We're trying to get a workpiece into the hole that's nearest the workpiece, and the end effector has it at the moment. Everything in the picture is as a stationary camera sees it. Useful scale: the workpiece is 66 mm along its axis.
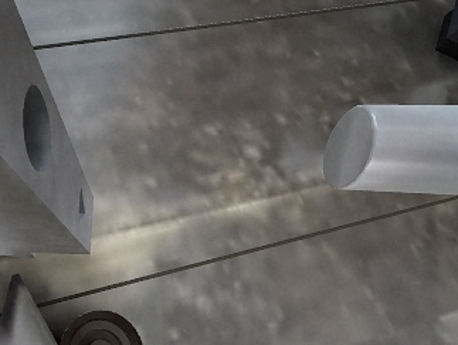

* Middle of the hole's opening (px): (39, 131)
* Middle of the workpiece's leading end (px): (344, 149)
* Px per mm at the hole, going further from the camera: 1.3
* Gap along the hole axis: 73.4 mm

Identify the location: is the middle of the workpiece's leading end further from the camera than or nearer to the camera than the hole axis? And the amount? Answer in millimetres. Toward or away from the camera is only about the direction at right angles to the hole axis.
4.6 mm further

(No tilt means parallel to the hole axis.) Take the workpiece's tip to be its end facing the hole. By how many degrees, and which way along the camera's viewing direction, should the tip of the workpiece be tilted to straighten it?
5° toward the camera

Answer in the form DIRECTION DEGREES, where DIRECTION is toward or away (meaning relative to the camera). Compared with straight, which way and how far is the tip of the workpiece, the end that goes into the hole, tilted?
away 5

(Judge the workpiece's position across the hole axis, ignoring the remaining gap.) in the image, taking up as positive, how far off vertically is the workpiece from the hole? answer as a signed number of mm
-5.6 mm

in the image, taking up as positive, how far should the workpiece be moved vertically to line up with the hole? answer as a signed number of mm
+5.6 mm

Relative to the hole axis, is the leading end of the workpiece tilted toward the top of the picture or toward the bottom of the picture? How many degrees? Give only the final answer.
4 degrees up
